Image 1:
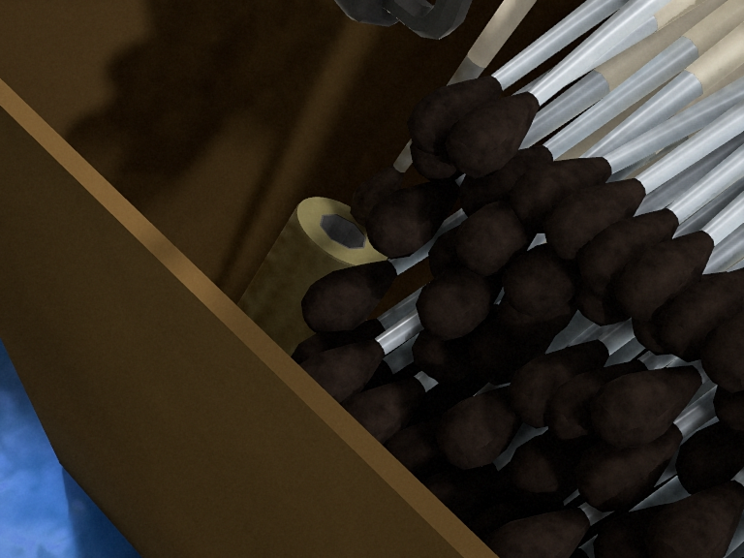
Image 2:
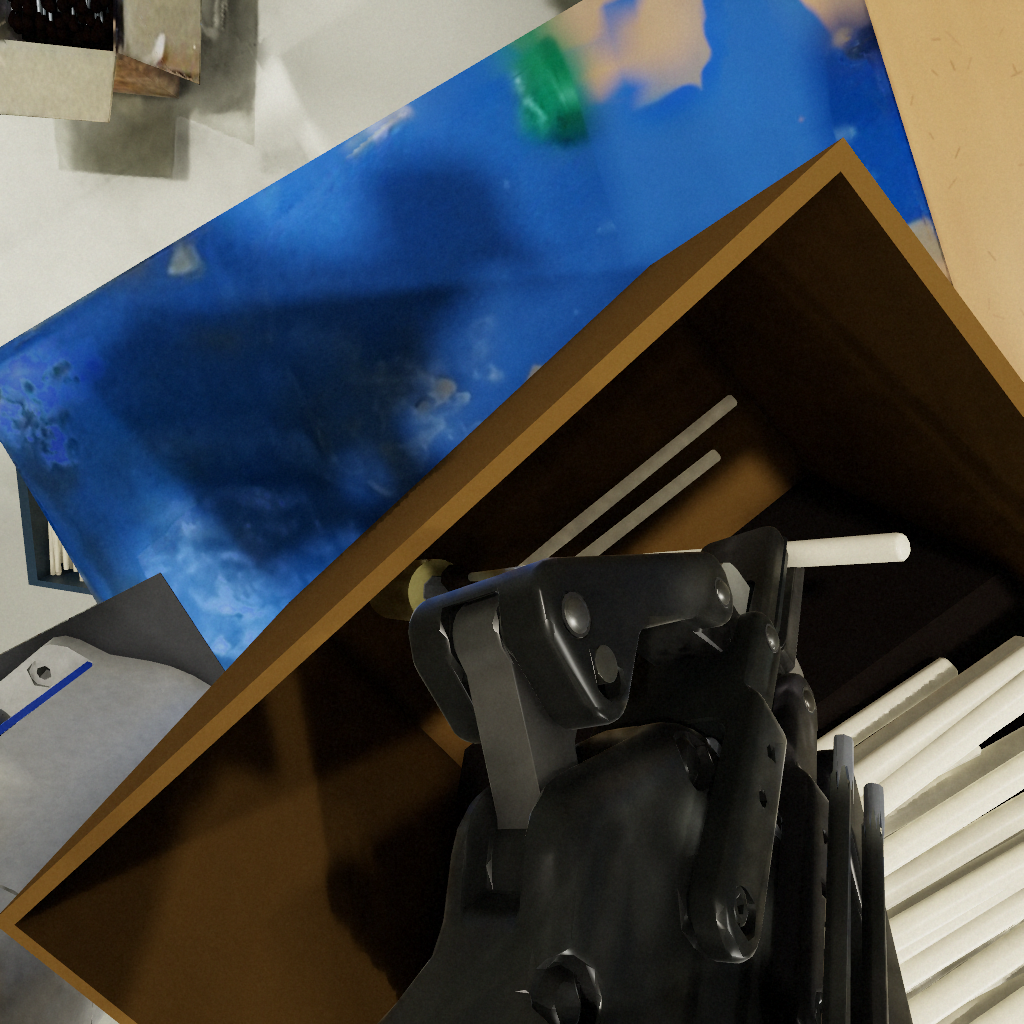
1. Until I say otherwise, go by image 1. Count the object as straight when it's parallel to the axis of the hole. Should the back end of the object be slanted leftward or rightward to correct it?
It should be slanted leftward.

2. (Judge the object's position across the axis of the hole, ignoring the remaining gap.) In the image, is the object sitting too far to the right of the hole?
Yes

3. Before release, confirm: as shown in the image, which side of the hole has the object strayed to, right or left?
Right

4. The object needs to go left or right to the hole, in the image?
Left

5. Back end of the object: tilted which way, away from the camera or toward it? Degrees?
Away from the camera, 3°

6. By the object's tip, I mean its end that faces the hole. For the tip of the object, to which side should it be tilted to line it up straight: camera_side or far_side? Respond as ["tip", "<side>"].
["tip", "far_side"]

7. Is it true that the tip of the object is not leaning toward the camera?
No

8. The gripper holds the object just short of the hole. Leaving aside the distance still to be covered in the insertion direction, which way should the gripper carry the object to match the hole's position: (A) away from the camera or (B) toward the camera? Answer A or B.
B
